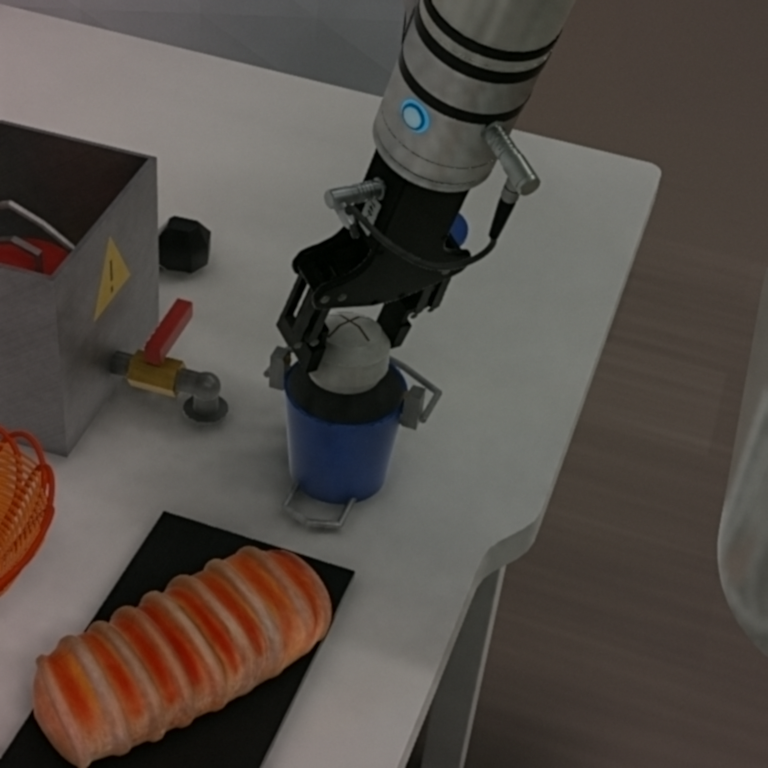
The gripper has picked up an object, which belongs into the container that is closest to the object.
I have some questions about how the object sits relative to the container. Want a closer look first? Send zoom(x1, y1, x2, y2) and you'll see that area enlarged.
zoom(240, 250, 450, 460)
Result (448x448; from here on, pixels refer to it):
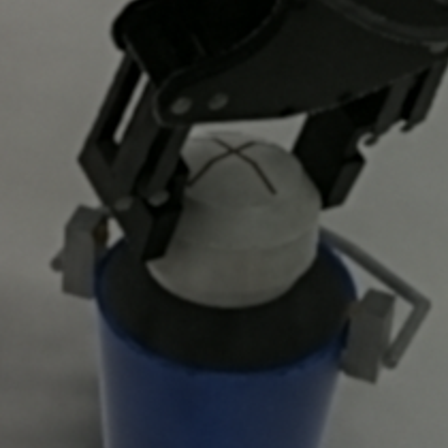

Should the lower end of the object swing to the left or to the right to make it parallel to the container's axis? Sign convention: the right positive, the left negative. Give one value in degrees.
0

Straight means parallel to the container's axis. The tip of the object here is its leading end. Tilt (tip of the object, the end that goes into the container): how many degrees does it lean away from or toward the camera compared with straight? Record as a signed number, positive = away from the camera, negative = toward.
-5°

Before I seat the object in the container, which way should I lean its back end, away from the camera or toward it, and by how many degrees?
Toward the camera, by 5 degrees.

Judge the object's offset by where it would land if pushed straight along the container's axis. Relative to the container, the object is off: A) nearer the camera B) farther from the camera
B

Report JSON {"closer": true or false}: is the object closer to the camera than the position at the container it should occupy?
{"closer": false}
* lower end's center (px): [222, 266]
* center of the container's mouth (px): [226, 290]
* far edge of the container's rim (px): [233, 212]
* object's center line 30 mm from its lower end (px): [232, 165]
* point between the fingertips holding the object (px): [229, 199]
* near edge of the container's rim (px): [218, 374]
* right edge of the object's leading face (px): [297, 273]
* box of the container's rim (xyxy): [101, 212, 351, 373]
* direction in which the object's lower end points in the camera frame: [-0.10, 0.82, 0.57]
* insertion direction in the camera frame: [-0.09, 0.76, 0.64]
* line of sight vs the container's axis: 50°
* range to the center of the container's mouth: 77.0 cm
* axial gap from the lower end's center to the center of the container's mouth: 5.8 mm
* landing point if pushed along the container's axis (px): [220, 284]
